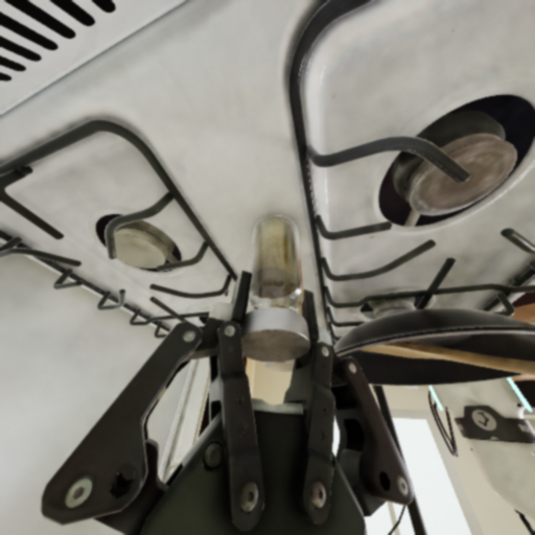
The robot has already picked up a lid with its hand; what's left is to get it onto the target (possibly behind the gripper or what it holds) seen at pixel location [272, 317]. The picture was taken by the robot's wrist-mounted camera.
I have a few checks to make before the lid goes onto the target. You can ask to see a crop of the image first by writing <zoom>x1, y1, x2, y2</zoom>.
<zoom>230, 270, 340, 380</zoom>
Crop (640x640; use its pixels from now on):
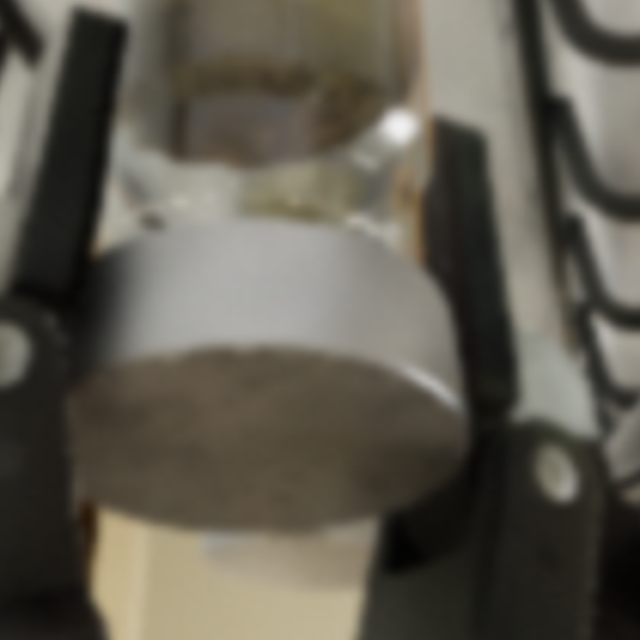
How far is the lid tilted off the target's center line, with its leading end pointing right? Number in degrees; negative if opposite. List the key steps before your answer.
Leading end at (247, 331)
10 mm back along its center line: (248, 418)
If it were straight, that would be at (243, 422)
The difference has a component of 4.4 px right
At about 9.56 px/mm, that's 4.4 / 9.56 = 0.5 mm
Its tail end leans asin(0.5 / 10) = 3° that way, so its leading end points left
So: -3
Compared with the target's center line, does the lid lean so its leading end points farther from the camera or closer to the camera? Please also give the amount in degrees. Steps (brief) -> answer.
If it were straight, the lid would be seen about 67° from end-on
It's seen about 61° from end-on
Its tail end leans 67 - 61 = 6° closer to the camera, so its leading end points farther from the camera
So: Farther, 6°
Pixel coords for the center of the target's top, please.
(249, 277)
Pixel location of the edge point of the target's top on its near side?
(252, 190)
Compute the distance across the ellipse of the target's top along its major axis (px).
344 px
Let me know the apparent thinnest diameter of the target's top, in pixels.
151 px
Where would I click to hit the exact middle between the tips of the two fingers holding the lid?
(258, 91)
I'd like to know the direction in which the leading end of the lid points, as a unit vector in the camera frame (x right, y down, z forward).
[0.01, -0.68, 0.73]
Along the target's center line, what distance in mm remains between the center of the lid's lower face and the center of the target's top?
5.6 mm
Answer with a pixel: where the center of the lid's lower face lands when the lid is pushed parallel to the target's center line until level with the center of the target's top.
(249, 284)
